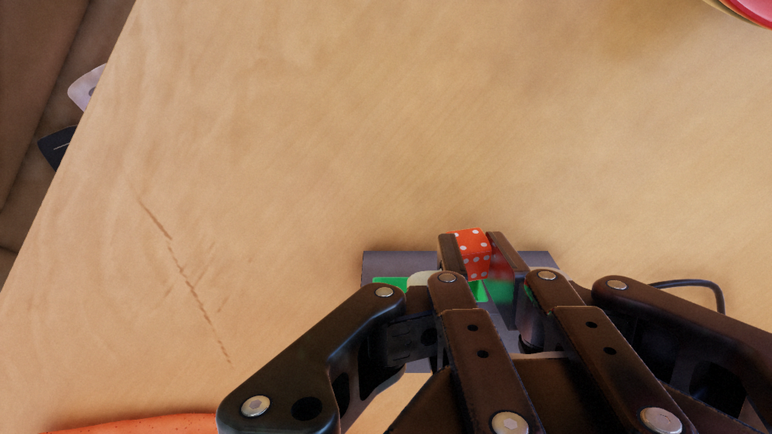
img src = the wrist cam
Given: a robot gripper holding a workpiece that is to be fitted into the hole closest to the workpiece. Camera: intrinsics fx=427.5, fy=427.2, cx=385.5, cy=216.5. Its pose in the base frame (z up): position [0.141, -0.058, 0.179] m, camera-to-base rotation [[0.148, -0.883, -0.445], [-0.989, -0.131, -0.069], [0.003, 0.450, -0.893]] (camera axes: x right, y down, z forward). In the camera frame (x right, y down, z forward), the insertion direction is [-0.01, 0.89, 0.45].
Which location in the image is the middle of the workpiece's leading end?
[465, 269]

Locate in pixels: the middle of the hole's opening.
[463, 289]

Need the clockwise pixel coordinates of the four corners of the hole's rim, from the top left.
[442, 278], [478, 278], [486, 300], [447, 300]

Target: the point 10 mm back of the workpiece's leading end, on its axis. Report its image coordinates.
[468, 250]

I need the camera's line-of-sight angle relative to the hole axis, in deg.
54

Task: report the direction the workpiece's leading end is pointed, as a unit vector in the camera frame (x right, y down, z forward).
[0.02, 0.82, 0.58]

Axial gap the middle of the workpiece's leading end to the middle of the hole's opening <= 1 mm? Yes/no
no

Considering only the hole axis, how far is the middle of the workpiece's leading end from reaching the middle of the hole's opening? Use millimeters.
12 mm

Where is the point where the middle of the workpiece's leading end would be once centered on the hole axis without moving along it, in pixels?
[466, 265]

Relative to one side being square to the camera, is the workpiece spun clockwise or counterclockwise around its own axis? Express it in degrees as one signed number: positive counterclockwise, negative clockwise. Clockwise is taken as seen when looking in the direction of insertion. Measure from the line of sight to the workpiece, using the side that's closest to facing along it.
26

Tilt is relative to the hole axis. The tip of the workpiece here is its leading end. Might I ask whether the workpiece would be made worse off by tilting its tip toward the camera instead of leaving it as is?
No

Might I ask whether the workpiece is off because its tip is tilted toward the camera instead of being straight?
No

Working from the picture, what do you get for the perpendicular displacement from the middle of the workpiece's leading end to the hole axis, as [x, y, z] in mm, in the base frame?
[0.1, -0.8, -3.2]

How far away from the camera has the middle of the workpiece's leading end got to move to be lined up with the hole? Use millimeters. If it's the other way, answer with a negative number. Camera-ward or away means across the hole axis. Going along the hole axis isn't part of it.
3

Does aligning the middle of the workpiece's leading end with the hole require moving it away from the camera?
yes

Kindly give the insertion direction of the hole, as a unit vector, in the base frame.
[-0.99, -0.14, 0.00]

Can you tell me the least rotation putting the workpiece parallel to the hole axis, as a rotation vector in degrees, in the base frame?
[-1, 8, -1]

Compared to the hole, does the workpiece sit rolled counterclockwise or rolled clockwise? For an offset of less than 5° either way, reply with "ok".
counterclockwise

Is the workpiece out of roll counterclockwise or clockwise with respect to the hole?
counterclockwise

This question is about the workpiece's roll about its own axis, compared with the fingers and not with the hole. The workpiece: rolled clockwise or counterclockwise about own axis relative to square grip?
counterclockwise
